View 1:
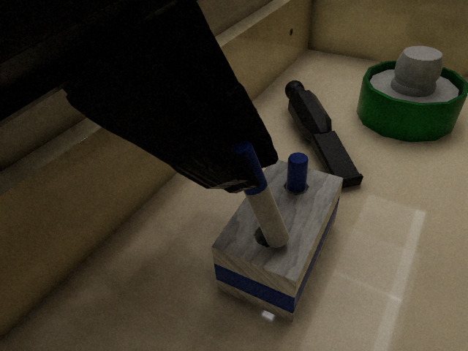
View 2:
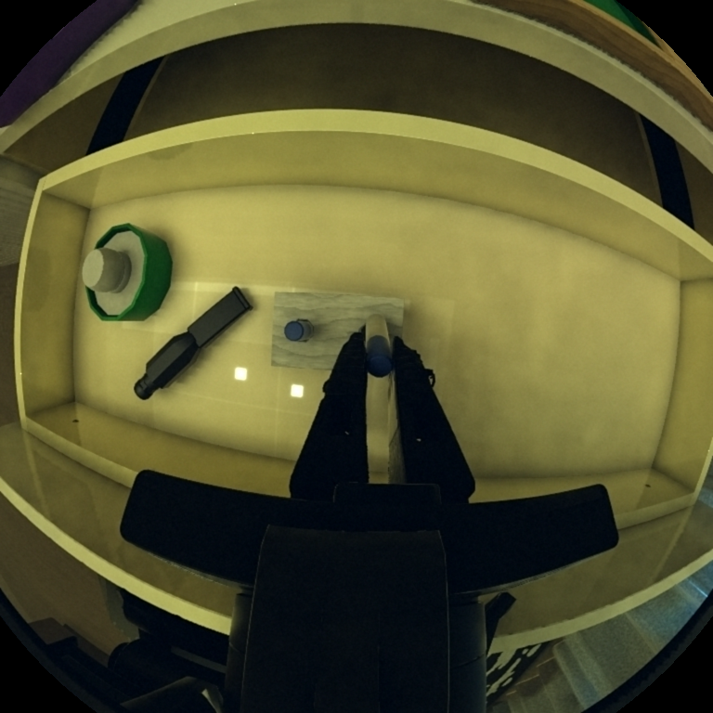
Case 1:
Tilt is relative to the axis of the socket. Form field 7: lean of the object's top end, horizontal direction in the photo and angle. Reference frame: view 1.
Left, 19°
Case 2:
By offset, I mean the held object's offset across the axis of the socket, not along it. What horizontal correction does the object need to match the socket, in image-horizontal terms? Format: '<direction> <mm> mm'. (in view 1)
left 4.3 mm
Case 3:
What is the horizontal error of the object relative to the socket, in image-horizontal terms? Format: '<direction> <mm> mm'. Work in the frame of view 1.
right 4.3 mm
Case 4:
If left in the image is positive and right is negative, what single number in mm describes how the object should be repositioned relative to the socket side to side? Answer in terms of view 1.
+4.3 mm
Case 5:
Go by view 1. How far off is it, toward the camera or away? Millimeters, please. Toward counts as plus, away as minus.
+4.2 mm
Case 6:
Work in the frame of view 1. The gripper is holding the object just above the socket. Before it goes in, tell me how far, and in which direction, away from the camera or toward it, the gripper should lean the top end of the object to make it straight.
6 degrees, toward the camera
